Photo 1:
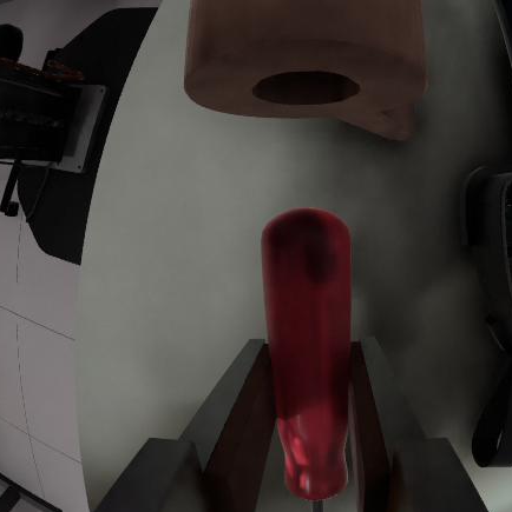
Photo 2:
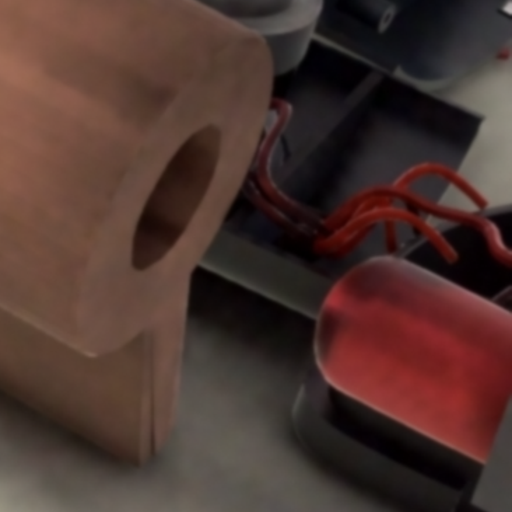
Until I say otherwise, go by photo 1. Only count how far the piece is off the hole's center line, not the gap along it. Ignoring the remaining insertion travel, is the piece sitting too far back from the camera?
Yes.
